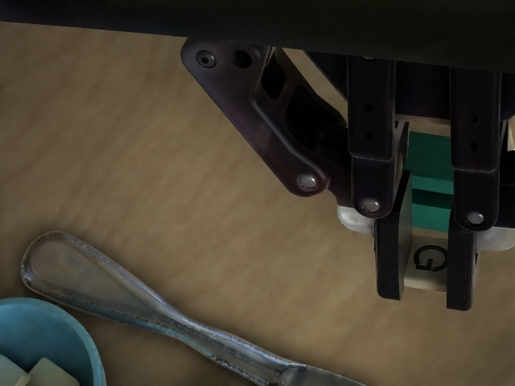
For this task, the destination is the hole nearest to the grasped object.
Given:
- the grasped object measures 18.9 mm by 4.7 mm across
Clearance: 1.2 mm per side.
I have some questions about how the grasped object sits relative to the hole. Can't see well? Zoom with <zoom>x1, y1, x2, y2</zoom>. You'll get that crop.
<zoom>295, 110, 515, 330</zoom>
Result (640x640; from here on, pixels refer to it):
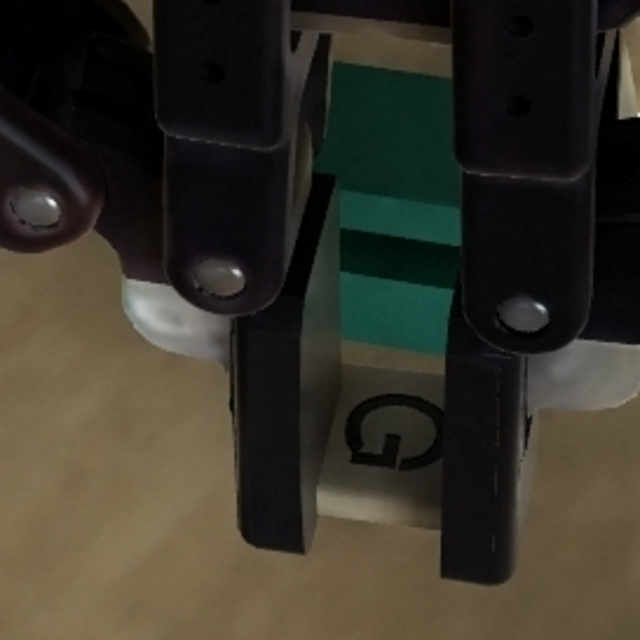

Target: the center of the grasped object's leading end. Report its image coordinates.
[410, 379]

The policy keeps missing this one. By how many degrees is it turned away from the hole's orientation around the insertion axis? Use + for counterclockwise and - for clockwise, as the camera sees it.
4°

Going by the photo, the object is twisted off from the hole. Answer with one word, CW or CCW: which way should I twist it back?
CW

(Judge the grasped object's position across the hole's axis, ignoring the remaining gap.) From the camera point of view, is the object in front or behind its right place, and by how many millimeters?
In front, 7 mm

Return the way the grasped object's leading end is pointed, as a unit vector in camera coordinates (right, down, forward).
[0.25, -0.74, 0.63]

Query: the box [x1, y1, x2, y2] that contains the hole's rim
[323, 225, 507, 297]

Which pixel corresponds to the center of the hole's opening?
[414, 261]

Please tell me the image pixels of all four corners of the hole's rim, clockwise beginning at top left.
[327, 225], [507, 254], [500, 297], [323, 269]

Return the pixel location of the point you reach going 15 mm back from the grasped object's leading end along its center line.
[390, 485]

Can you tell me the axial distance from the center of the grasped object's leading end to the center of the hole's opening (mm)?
26 mm

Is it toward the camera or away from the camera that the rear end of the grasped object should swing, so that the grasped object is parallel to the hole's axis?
Toward

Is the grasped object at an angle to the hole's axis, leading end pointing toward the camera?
Yes

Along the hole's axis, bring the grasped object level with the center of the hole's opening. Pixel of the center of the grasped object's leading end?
[443, 224]

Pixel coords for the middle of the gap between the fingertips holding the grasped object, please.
[387, 503]

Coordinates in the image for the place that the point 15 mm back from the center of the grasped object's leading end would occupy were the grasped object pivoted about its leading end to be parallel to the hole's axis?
[389, 475]
